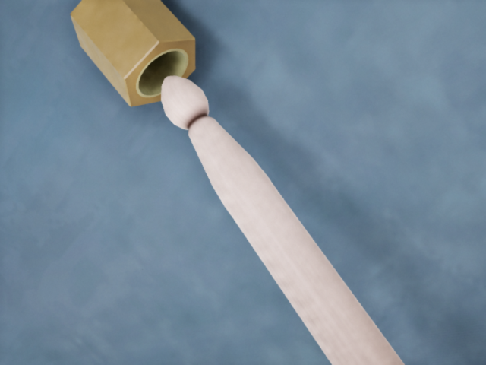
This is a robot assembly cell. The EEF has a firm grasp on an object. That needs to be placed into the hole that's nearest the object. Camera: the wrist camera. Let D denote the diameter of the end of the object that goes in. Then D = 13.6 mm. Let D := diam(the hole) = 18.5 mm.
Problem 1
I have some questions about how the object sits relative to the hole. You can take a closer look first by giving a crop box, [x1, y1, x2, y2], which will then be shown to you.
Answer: [90, 0, 300, 210]
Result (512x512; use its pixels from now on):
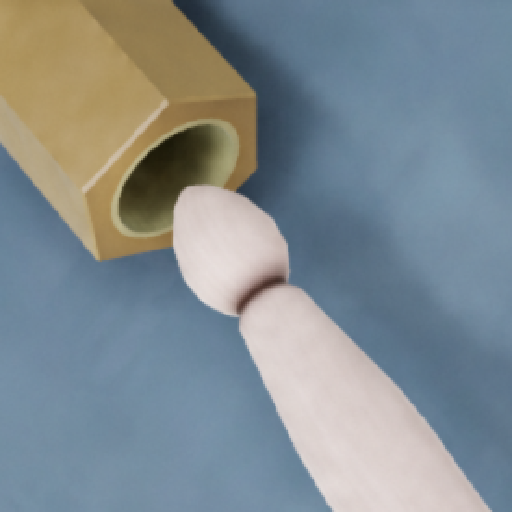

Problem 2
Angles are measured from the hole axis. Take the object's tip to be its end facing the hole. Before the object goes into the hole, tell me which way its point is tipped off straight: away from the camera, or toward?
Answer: Away

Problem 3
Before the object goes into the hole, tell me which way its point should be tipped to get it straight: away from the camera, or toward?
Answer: Toward

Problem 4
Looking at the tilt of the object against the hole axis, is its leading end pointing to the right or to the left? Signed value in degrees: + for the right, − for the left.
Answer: +5

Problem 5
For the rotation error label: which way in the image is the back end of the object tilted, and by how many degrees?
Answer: Left, 5°

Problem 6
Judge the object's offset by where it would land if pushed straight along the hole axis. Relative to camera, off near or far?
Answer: Near
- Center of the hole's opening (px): [177, 180]
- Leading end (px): [187, 190]
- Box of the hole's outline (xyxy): [117, 124, 233, 232]
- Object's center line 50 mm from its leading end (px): [400, 488]
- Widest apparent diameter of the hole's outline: 139 px
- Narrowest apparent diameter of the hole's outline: 75 px
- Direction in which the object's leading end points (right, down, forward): [-0.55, -0.77, 0.33]
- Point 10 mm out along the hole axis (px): [221, 231]
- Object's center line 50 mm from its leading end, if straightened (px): [432, 473]
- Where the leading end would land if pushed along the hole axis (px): [173, 175]
